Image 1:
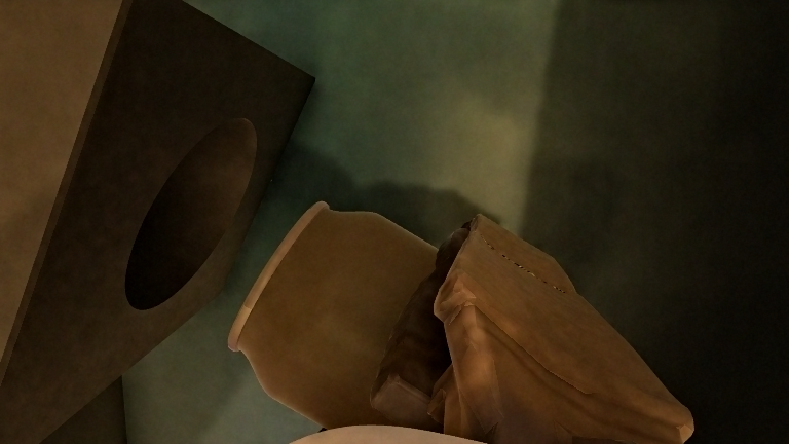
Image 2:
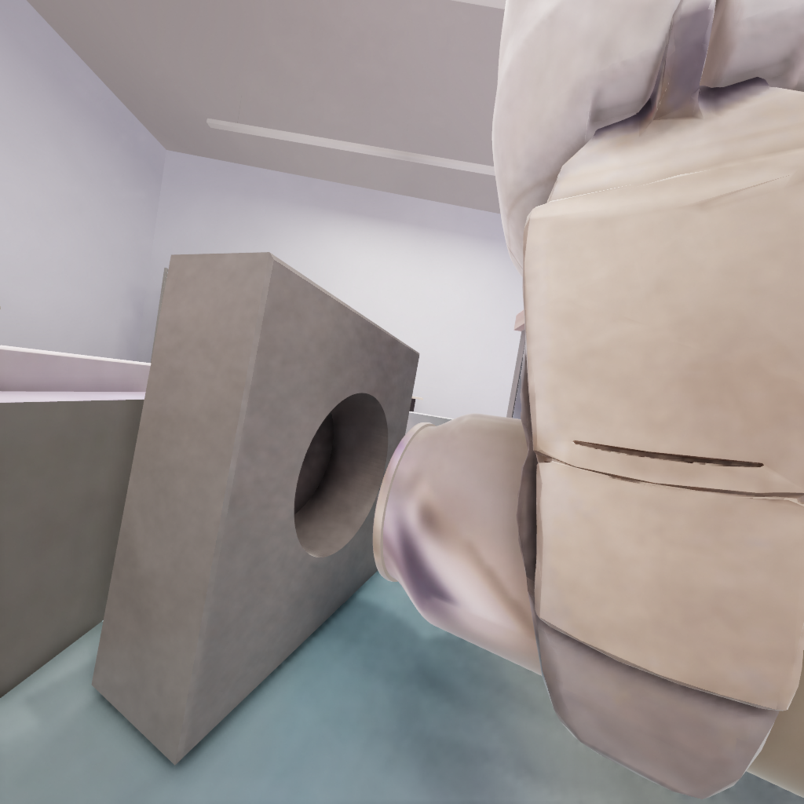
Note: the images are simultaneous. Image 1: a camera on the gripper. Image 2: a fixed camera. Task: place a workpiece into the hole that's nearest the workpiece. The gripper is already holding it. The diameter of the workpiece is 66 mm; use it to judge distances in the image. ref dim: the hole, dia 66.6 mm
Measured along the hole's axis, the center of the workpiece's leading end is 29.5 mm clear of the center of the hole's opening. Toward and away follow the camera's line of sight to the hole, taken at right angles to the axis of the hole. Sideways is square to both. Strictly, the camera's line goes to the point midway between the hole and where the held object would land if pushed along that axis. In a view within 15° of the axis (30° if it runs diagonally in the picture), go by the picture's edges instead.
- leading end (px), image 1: (278, 271)
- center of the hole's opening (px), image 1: (201, 213)
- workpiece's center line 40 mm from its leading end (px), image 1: (383, 332)
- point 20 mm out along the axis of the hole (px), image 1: (258, 242)
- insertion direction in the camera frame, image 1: [-0.89, -0.45, -0.05]
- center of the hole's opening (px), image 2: (351, 472)
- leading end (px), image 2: (411, 496)
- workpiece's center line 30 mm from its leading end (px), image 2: (497, 520)
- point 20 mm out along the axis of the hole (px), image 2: (395, 485)
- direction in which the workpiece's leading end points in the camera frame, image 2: [-0.89, -0.12, 0.44]
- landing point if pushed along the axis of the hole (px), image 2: (343, 475)
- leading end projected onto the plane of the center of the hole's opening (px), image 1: (195, 230)

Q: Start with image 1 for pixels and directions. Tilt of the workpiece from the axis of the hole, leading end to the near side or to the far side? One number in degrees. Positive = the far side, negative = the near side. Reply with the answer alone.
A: 1

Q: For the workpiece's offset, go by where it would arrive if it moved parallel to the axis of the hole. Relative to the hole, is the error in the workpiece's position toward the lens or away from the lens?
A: Away from the lens

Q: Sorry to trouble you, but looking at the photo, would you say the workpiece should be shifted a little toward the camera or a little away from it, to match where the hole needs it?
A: toward

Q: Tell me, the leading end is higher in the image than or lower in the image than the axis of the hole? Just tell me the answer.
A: lower

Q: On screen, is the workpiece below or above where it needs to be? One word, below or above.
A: below

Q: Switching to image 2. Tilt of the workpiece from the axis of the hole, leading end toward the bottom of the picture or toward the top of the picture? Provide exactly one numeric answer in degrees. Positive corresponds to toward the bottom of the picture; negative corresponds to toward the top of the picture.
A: 1

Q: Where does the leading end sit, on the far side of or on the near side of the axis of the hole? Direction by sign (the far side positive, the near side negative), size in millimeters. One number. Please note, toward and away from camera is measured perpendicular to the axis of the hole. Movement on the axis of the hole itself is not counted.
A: -6.0
